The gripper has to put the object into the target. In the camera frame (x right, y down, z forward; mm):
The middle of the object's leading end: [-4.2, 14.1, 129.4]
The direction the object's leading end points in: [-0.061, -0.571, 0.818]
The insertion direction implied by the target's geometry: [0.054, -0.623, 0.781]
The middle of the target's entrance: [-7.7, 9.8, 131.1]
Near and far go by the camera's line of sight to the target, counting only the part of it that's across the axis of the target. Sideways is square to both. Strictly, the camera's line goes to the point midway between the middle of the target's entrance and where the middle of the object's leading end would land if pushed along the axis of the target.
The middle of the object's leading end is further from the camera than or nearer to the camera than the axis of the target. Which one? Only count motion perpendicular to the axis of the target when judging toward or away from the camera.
further
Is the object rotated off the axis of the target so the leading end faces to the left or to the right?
left
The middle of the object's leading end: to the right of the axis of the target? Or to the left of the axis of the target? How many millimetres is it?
right, 4 mm
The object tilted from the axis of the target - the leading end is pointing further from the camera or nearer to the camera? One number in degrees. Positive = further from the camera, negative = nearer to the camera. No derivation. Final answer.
4
